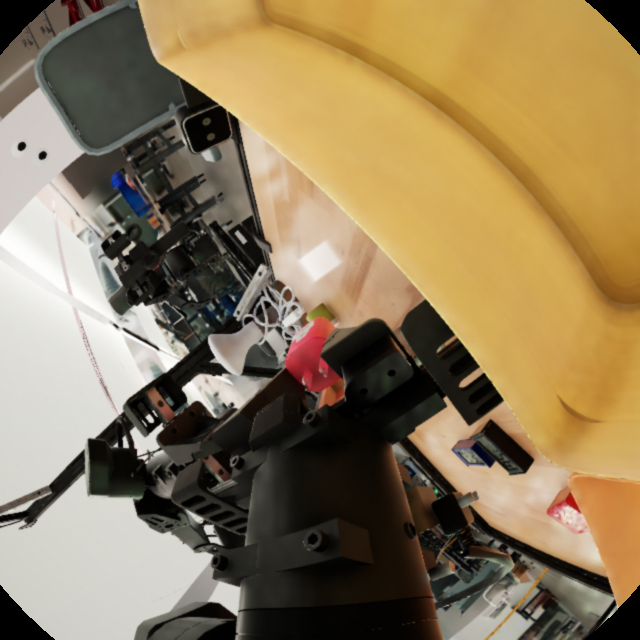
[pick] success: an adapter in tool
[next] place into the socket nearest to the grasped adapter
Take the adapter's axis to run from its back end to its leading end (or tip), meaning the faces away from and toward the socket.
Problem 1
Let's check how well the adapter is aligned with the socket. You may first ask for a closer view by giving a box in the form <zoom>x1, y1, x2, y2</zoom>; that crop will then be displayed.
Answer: <zoom>230, 310, 380, 460</zoom>
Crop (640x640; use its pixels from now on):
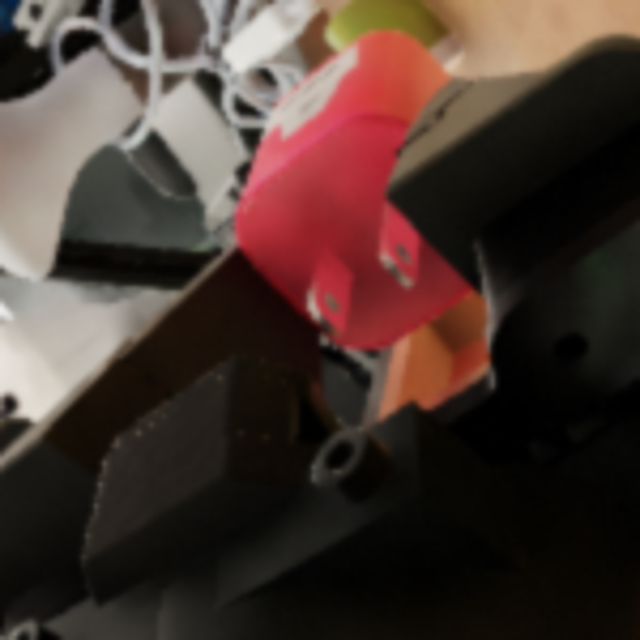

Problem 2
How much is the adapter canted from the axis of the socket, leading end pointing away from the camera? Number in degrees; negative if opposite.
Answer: 6

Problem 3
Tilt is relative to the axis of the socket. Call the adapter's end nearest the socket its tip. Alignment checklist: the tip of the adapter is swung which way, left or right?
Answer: right

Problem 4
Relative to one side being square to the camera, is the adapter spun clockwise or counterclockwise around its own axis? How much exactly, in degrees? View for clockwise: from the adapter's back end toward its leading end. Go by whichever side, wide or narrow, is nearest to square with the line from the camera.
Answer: clockwise, 20 degrees

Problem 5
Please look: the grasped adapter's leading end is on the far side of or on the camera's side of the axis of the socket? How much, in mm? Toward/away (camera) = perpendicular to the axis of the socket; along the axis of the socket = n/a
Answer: far side, 4.5 mm

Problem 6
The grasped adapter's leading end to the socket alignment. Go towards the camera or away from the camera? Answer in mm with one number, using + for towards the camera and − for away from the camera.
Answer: 4.5
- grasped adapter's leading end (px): (442, 254)
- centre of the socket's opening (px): (489, 307)
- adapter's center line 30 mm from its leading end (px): (320, 123)
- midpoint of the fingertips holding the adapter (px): (366, 171)
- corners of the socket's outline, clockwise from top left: (415, 309), (571, 208), (580, 303), (394, 418)
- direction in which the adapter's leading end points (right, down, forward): [0.65, 0.73, 0.22]
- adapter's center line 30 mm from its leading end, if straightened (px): (329, 111)
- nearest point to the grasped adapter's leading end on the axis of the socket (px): (450, 258)
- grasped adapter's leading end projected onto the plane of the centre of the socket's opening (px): (480, 302)
